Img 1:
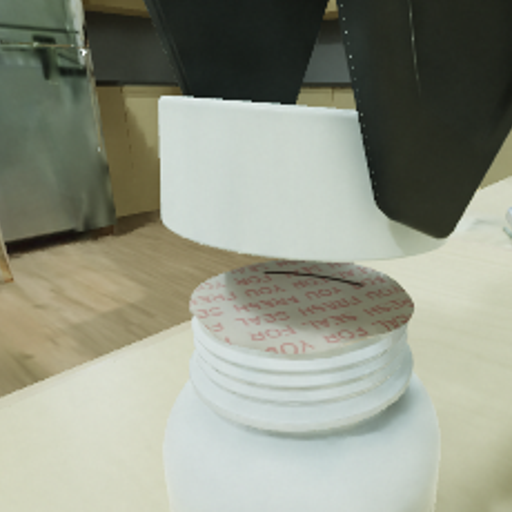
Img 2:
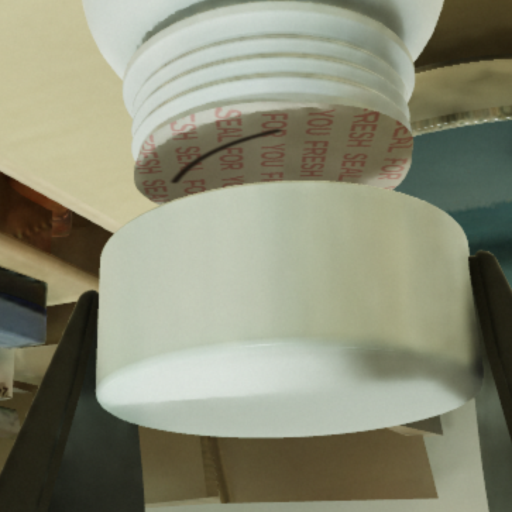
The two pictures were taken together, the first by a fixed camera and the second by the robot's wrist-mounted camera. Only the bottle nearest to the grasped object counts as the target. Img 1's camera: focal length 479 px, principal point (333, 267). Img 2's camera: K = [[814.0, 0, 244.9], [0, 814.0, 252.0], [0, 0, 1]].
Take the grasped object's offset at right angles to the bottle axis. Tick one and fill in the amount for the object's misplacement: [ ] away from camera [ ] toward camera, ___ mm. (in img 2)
Toward camera, 1.7 mm
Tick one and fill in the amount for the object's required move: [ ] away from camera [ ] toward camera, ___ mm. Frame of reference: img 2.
Away from camera, 1.7 mm
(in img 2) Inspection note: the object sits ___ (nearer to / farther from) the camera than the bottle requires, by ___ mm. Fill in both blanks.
Nearer to, 1.7 mm
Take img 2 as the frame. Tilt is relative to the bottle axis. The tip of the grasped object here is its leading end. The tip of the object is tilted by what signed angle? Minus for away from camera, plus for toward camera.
-5°
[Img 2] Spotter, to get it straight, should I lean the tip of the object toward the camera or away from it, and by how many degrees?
Toward the camera, 5°
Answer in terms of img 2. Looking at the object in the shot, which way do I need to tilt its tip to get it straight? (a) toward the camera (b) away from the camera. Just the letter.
a
